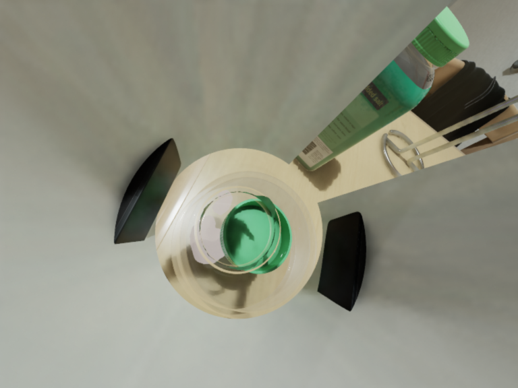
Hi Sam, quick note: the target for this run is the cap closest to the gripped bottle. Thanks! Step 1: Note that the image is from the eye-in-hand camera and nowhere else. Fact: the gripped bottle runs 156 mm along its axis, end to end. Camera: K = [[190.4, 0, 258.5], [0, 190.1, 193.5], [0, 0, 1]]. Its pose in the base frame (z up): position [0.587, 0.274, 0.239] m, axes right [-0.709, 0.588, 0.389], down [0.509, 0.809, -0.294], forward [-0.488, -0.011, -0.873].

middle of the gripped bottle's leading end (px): (236, 228)
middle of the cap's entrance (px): (259, 234)
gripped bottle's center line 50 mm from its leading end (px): (246, 225)
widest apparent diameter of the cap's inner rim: 71 px
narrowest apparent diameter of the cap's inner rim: 63 px
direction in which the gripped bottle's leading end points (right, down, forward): [-0.20, 0.20, 0.96]
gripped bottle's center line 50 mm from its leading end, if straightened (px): (265, 215)
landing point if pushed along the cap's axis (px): (233, 230)
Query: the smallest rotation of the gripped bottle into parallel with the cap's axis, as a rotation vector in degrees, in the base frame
[-2, -13, 0]
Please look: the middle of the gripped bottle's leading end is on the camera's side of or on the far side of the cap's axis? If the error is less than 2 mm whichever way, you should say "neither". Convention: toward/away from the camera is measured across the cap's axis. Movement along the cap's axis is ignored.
camera's side
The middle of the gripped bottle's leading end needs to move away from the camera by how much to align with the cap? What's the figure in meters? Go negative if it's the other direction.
0.0195
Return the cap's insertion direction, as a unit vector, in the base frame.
[0.00, 0.00, -1.00]
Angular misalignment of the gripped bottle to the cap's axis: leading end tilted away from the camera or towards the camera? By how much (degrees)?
away, 13°
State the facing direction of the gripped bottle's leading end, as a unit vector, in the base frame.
[-0.22, 0.04, -0.97]
